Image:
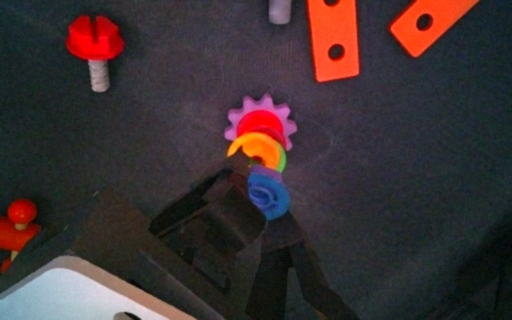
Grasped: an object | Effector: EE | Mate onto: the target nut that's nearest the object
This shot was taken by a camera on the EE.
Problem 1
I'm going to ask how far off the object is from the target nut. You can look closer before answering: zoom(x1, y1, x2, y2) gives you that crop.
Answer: zoom(210, 90, 320, 200)
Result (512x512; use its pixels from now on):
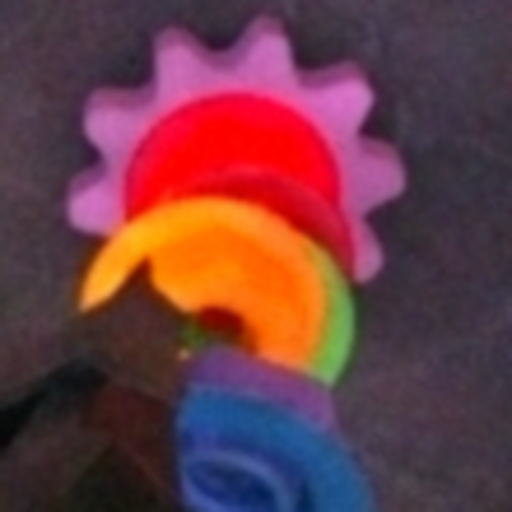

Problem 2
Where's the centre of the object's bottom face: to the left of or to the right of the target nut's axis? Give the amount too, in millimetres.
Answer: right, 2.2 mm

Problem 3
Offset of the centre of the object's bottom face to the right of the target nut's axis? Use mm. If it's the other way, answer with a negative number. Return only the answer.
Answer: +2.2

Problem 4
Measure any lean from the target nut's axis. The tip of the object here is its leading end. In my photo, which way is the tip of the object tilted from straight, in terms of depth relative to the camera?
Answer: Toward the camera

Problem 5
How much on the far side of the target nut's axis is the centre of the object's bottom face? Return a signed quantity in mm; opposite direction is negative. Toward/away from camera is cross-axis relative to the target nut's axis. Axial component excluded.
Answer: -4.5

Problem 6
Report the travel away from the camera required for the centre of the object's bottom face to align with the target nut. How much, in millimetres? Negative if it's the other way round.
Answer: +4.5

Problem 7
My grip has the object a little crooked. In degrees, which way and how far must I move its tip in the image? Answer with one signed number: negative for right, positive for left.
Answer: 15°
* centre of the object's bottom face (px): (239, 431)
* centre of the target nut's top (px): (210, 351)
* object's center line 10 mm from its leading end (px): (224, 489)
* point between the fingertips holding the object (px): (230, 425)
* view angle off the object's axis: 43°
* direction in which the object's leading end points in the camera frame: [0.18, -0.62, 0.76]
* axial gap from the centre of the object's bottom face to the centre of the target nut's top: 28.7 mm
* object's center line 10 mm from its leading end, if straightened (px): (246, 476)
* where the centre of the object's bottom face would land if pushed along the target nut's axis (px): (222, 319)
